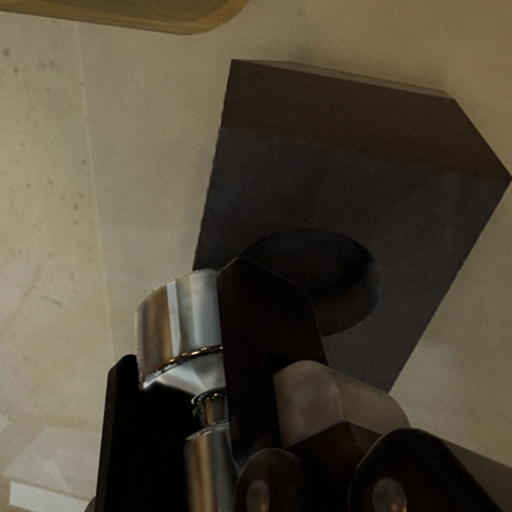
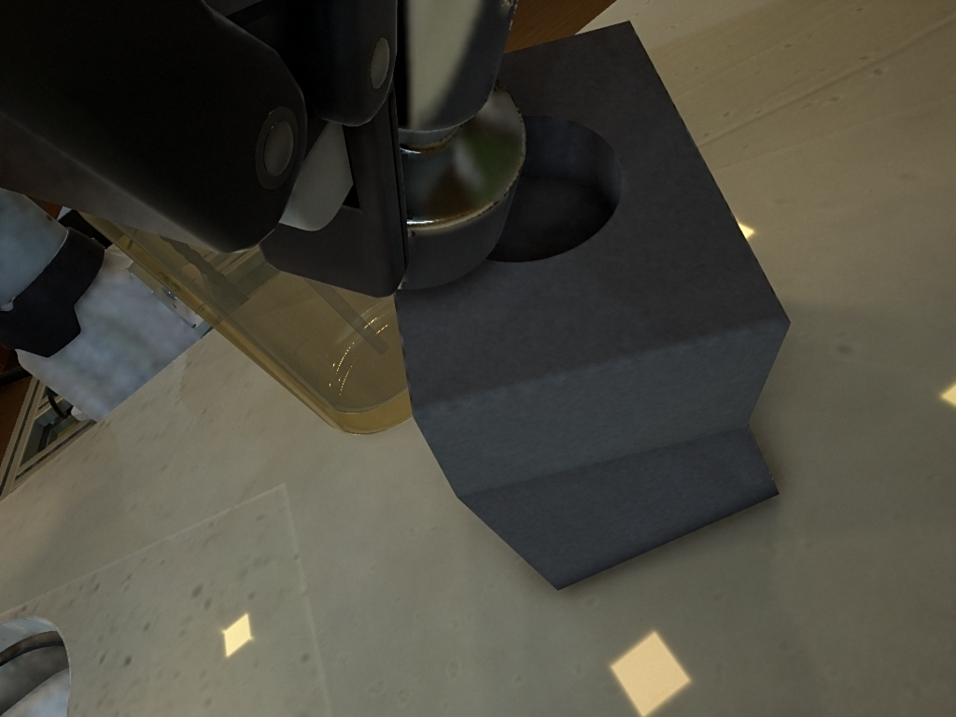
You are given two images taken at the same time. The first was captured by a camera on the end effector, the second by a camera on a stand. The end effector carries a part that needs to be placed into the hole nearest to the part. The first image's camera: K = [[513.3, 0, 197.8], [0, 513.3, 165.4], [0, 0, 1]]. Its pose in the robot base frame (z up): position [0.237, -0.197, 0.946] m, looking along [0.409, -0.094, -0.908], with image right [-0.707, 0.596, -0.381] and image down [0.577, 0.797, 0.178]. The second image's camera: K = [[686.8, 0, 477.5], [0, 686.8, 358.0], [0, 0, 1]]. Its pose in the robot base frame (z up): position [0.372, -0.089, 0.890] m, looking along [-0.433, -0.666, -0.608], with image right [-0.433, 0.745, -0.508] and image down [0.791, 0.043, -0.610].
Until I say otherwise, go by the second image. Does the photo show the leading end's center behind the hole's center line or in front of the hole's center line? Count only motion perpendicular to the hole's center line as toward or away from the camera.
In front
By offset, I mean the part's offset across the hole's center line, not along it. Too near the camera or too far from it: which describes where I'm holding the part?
Too near the camera.
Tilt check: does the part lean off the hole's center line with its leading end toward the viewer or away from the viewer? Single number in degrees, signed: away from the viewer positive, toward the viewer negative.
10
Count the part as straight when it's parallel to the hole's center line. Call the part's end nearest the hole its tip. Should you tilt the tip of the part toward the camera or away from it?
toward
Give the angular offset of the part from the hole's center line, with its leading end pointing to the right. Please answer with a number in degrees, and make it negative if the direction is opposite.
-16
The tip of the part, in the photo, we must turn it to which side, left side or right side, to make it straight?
right
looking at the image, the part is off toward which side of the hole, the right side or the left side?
the left side
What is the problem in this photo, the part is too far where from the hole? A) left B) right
A
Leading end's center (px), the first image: (210, 308)
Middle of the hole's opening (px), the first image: (304, 287)
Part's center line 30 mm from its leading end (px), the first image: (233, 445)
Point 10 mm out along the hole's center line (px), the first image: (306, 319)
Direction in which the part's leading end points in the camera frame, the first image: [-0.13, -0.69, 0.71]
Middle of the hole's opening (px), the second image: (523, 183)
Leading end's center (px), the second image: (403, 201)
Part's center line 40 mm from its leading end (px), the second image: (420, 4)
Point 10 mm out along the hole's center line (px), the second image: (517, 142)
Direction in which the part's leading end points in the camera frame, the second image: [-0.15, 0.39, 0.91]
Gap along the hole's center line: 8 mm
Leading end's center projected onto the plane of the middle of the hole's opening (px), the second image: (414, 231)
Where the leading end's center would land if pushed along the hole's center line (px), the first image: (213, 284)
